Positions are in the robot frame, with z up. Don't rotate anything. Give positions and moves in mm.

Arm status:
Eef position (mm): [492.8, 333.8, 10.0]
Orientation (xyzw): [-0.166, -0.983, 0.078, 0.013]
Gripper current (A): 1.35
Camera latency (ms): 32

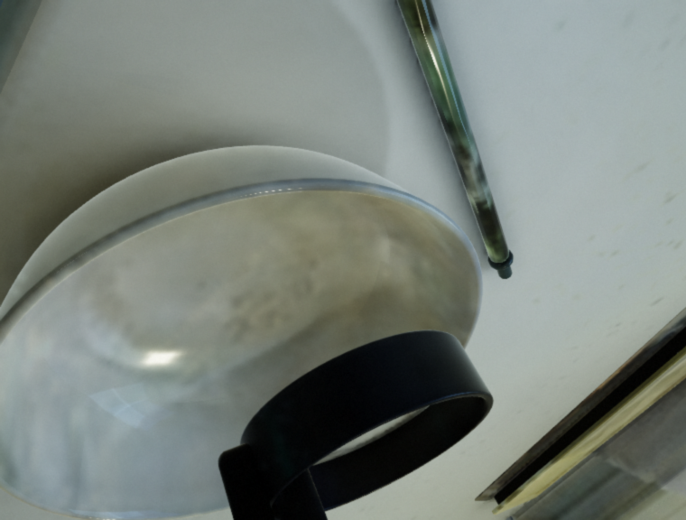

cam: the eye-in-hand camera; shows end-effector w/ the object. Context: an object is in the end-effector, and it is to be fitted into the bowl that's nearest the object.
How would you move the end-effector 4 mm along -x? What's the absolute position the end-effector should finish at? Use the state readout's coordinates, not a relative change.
[488.8, 333.8, 10.0]
